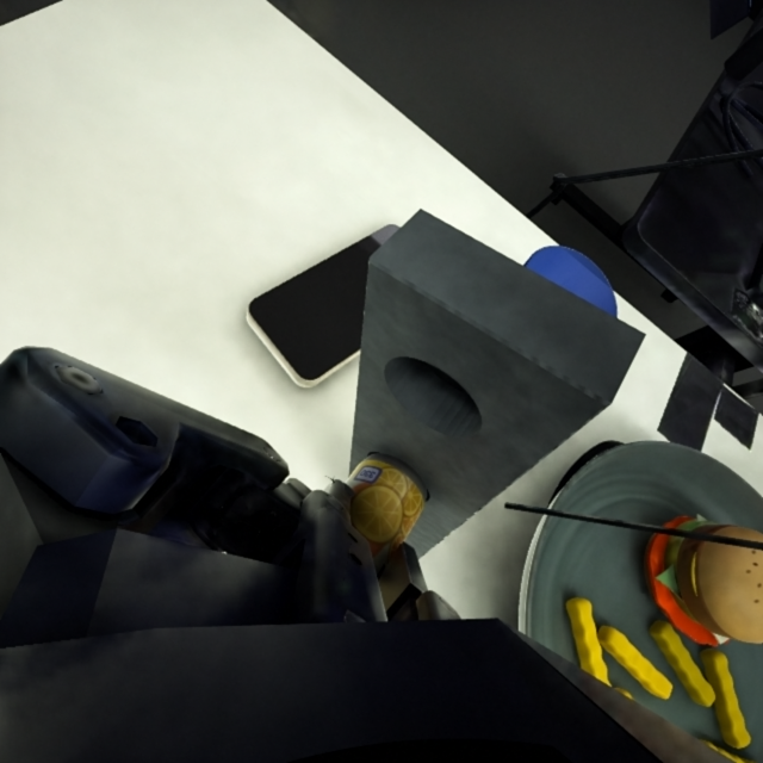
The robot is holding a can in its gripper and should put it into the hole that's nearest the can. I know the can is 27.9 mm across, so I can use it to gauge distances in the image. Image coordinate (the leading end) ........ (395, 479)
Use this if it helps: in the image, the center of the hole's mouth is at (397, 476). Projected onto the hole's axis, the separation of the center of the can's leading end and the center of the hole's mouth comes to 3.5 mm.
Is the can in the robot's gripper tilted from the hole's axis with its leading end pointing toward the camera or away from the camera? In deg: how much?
away, 14.2 deg
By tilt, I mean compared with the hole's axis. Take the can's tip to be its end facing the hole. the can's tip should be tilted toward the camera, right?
yes
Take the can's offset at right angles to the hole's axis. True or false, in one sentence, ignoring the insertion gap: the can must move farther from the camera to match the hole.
True, it must move farther from the camera.
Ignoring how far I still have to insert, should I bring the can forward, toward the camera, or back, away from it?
I should bring it back.
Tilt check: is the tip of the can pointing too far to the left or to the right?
left
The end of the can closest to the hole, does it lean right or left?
It leans left.
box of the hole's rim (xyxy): [367, 451, 429, 501]
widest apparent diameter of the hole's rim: 76 px
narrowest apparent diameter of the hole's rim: 23 px
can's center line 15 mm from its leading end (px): (374, 510)
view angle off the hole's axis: 72.1 deg
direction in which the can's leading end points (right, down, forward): [0.50, -0.57, 0.65]
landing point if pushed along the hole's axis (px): (400, 472)
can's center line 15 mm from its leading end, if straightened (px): (371, 512)
